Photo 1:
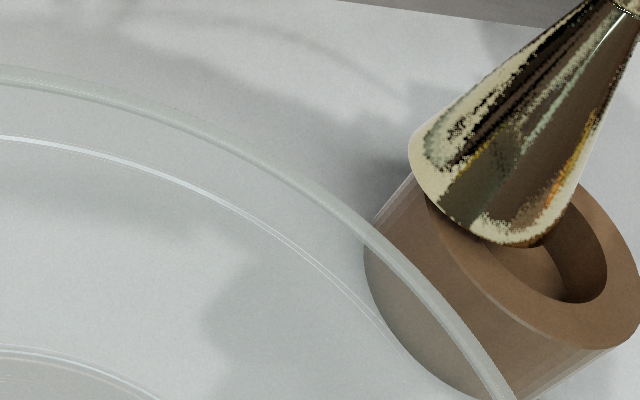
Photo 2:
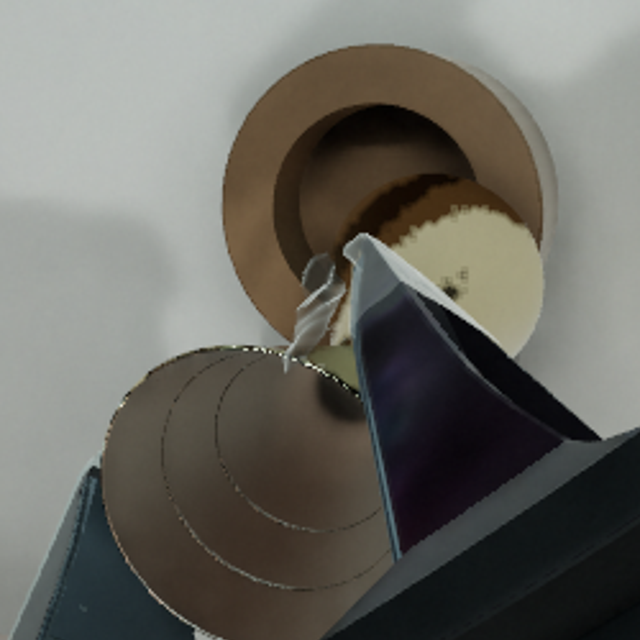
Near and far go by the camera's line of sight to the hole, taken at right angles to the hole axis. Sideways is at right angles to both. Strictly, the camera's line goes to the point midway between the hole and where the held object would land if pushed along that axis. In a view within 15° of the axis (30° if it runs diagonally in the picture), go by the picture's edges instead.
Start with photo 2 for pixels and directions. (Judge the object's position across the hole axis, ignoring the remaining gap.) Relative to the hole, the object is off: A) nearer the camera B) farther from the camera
A
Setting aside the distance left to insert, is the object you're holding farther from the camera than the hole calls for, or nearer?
Nearer
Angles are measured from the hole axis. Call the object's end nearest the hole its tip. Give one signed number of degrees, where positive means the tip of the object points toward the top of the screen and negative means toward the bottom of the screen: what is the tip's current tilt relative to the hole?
4
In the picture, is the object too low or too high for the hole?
It's too low in the picture.
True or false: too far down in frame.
True
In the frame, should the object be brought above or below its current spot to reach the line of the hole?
Above
